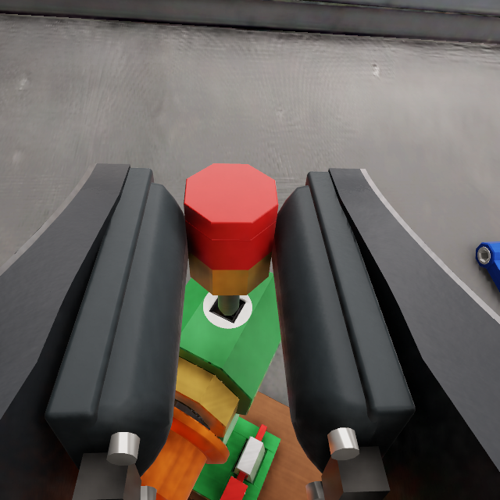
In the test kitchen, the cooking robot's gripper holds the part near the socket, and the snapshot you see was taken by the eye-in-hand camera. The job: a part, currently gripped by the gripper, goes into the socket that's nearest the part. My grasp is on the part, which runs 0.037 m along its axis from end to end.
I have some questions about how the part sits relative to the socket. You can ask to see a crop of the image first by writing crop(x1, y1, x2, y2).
crop(130, 140, 330, 340)
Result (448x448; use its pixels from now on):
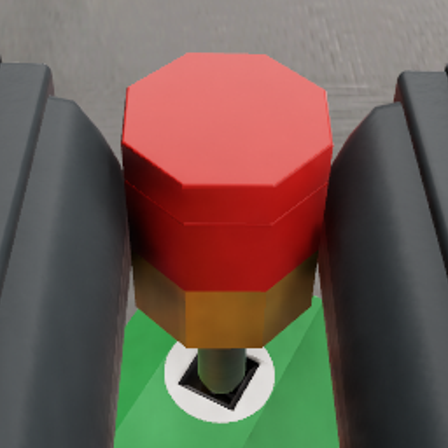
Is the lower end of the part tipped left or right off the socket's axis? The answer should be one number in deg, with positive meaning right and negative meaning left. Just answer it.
4
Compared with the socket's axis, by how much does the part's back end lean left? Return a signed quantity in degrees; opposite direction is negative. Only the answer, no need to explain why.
4
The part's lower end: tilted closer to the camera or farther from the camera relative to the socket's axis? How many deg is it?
4 deg closer
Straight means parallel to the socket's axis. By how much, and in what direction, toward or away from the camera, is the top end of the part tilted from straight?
4° away from the camera
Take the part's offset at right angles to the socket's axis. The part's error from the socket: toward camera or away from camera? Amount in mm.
Toward camera, 5.5 mm.
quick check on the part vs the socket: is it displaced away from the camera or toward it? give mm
toward the camera, 5.5 mm
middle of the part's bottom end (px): (221, 380)
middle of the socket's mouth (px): (220, 372)
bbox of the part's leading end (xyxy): [199, 363, 242, 399]
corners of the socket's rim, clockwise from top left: (208, 339), (257, 363), (231, 407), (181, 382)
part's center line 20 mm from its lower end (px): (224, 258)
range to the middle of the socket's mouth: 10.8 cm
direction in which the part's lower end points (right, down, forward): [-0.05, 0.67, 0.74]
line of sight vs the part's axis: 34 deg
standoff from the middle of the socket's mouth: 7.7 mm
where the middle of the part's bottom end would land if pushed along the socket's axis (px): (216, 414)
